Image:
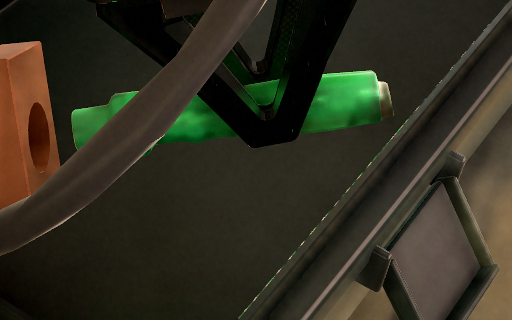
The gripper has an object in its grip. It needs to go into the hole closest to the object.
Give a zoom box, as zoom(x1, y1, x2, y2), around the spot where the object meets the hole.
zoom(0, 0, 260, 260)
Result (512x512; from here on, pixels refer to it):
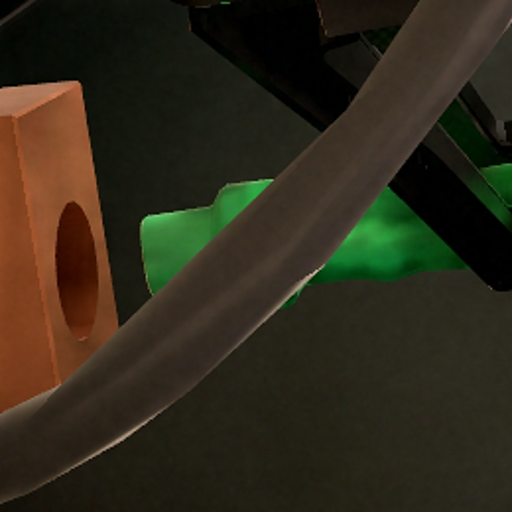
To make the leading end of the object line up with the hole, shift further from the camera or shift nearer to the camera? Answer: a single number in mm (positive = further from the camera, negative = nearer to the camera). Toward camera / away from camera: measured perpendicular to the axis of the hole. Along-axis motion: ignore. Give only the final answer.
+0.1
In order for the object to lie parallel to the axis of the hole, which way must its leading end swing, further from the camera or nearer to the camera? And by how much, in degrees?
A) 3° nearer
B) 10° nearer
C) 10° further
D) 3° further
C
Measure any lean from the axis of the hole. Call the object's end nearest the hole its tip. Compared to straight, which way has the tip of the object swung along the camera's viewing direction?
Toward the camera
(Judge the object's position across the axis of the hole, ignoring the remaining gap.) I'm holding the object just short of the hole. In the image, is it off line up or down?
up
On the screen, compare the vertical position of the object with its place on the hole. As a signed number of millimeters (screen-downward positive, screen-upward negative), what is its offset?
-0.9 mm
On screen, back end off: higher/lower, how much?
Higher, 2°
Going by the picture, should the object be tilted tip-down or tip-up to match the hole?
tip-up
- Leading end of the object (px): x=147, y=258
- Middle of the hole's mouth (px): x=77, y=270
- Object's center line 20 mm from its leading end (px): x=282, y=241
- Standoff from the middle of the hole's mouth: 10.8 mm
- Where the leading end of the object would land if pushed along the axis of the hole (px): x=76, y=264
